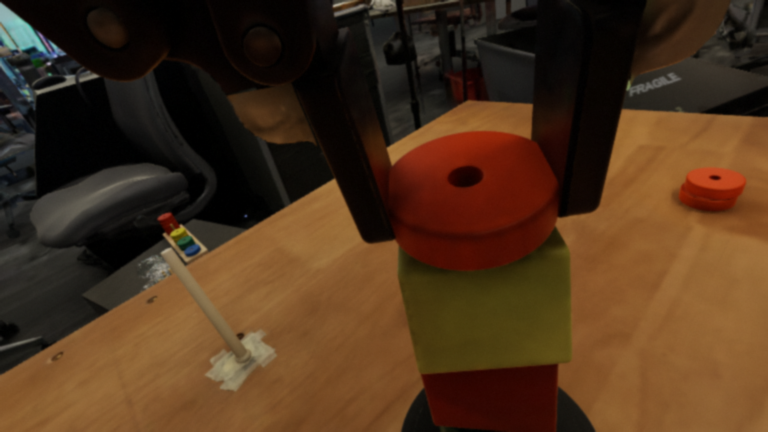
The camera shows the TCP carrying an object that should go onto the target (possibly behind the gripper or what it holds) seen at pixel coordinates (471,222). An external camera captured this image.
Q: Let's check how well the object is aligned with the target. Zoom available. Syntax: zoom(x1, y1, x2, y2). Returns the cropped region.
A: zoom(330, 50, 640, 360)
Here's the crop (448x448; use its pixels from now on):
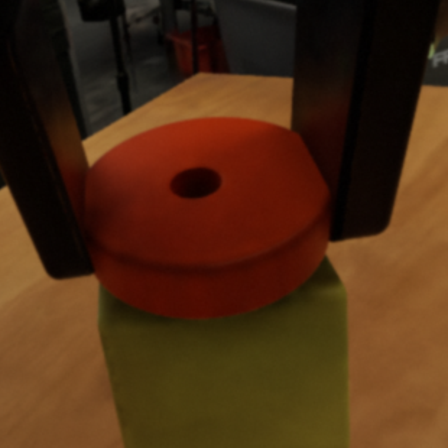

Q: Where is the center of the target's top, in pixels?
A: [203, 249]

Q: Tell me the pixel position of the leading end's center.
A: [201, 232]

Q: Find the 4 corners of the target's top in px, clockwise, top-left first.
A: [100, 220], [291, 189], [350, 290], [95, 322]

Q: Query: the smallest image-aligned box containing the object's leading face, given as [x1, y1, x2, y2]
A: [87, 165, 329, 323]

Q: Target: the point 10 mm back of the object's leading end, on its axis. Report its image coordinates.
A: [195, 180]

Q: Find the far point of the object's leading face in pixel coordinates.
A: [193, 167]

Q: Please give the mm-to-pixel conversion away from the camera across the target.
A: 3.7

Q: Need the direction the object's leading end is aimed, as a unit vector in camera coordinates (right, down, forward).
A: [0.23, 0.74, 0.63]

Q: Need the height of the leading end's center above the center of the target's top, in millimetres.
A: 3.0 mm

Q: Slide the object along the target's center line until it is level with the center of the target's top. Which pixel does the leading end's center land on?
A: [202, 248]

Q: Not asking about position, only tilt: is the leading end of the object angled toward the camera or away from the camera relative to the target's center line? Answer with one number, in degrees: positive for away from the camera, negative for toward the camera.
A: 8
